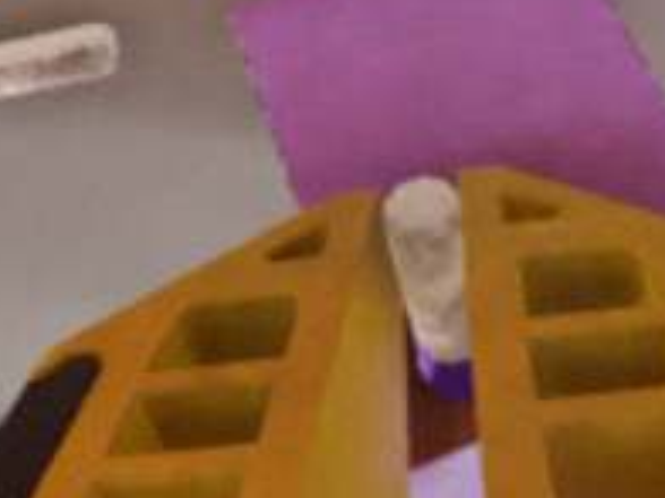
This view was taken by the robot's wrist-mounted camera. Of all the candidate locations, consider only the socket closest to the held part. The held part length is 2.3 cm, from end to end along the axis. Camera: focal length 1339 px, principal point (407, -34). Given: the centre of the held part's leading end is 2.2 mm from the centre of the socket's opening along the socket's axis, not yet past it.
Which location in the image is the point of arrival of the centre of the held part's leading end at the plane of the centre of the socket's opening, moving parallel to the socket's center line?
(455, 343)
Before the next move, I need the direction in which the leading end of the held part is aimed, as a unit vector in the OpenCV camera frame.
[0.16, 0.74, 0.66]
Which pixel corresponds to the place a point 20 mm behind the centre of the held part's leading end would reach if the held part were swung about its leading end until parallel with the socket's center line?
(430, 261)
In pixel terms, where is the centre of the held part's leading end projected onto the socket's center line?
(469, 337)
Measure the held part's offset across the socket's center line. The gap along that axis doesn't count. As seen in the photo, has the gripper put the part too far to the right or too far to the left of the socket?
It has put it too far to the left.
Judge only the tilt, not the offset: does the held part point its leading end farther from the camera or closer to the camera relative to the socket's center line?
Closer
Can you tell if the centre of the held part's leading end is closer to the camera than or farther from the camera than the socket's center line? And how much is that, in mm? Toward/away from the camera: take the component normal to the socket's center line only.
Farther, 1 mm
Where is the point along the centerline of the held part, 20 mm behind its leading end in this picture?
(425, 221)
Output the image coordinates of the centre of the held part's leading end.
(453, 335)
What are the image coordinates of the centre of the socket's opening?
(471, 344)
